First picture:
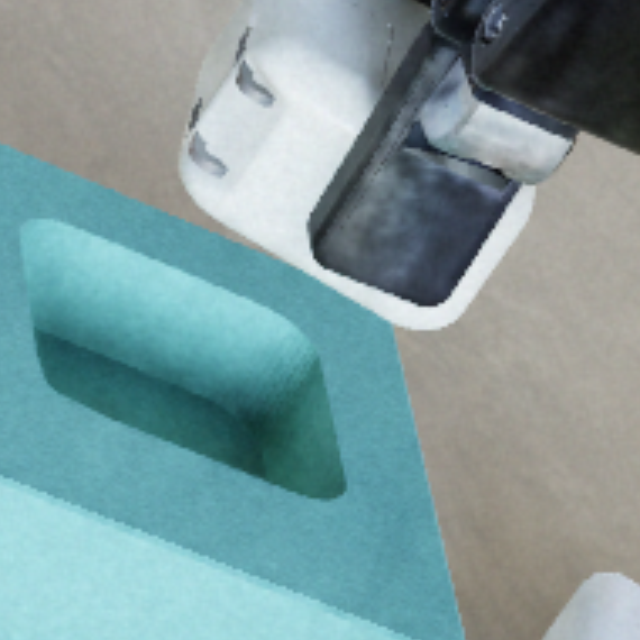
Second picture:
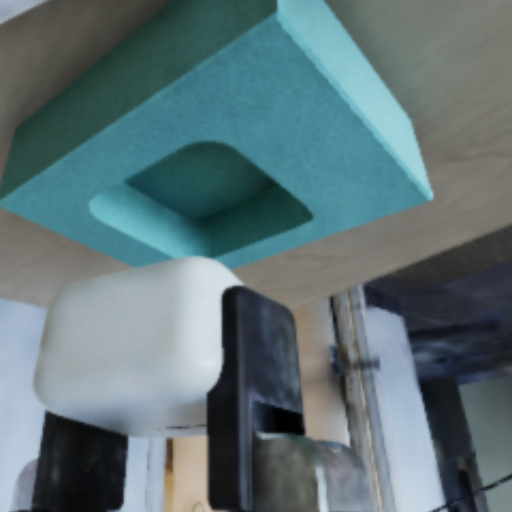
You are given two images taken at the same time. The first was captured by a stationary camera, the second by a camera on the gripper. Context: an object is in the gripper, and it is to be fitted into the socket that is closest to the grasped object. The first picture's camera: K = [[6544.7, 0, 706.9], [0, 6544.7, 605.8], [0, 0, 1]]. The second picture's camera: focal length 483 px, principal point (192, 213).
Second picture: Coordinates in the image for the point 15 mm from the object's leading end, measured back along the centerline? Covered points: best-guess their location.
(167, 359)
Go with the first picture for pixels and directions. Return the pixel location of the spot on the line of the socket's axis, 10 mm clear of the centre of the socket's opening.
(216, 302)
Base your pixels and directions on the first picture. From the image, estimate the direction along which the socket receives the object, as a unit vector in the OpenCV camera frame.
[-0.51, 0.75, 0.43]
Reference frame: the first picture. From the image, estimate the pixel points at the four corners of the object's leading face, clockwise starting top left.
(202, 82), (442, 224), (422, 350), (172, 203)
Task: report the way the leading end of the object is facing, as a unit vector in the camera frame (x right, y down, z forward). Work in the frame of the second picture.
[0.03, -0.83, 0.56]
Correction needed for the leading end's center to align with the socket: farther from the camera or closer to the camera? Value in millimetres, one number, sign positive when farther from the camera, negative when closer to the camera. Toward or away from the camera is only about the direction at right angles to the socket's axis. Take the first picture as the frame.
-5.6
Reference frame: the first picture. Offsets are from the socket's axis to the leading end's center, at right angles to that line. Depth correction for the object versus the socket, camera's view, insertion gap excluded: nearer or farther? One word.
nearer
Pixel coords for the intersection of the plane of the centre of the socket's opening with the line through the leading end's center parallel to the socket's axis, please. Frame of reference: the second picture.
(174, 208)
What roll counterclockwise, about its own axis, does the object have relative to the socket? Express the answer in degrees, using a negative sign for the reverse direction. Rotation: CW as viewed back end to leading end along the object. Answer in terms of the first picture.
-13
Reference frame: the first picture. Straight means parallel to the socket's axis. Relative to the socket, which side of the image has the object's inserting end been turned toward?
Left
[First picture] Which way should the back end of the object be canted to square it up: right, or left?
It should be canted left.
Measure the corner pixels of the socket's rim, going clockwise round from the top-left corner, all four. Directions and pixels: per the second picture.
(75, 208), (212, 130), (321, 218), (191, 266)
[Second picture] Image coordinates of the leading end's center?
(171, 298)
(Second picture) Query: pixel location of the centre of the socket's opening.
(199, 213)
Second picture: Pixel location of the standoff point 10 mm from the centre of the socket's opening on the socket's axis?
(199, 244)
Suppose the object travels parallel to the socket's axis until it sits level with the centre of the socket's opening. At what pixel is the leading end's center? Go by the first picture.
(219, 360)
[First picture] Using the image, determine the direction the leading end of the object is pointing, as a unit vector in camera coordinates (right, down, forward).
[-0.54, 0.73, 0.42]
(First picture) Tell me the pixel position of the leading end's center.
(310, 214)
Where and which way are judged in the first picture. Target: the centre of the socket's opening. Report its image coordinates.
(181, 357)
